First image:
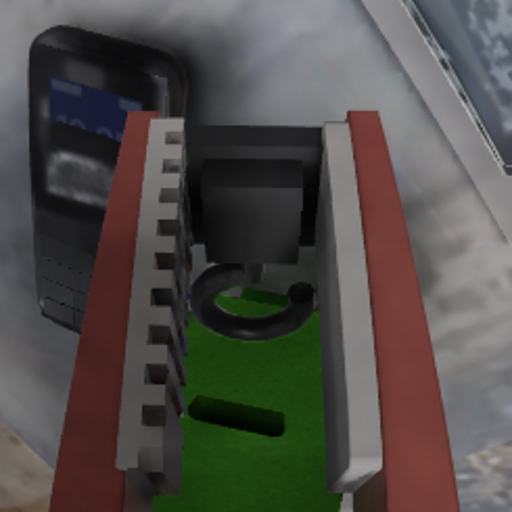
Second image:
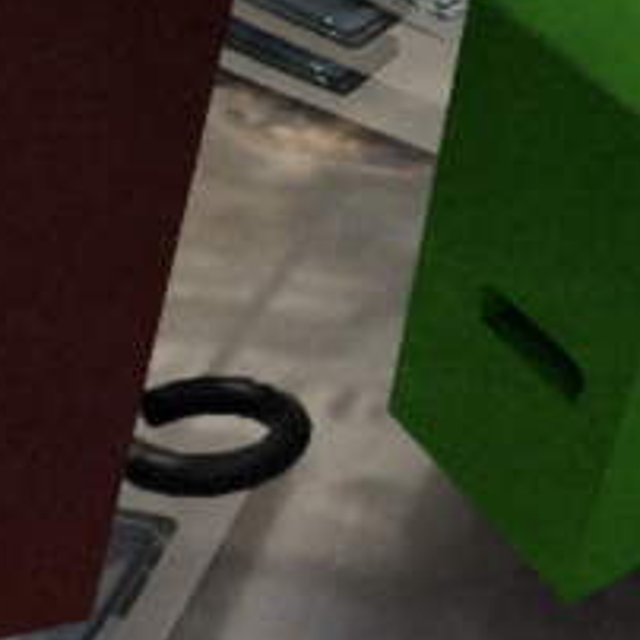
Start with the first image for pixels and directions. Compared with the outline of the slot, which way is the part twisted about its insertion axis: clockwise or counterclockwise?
It's twisted counterclockwise.
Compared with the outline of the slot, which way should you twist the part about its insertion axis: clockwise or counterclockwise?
Twist it clockwise.
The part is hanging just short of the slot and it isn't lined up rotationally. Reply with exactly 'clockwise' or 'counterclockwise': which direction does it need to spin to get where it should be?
clockwise
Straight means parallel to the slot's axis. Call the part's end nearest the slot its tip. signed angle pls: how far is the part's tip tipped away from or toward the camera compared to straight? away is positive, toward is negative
+2°
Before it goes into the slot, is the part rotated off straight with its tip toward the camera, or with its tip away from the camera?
It's rotated with its tip away from the camera.
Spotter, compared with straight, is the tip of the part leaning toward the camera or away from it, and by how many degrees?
Away from the camera, 2°
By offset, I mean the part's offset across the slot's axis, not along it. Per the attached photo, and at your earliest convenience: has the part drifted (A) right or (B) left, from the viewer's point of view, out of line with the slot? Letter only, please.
A
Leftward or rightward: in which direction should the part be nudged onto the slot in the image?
Leftward
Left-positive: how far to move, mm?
3 mm
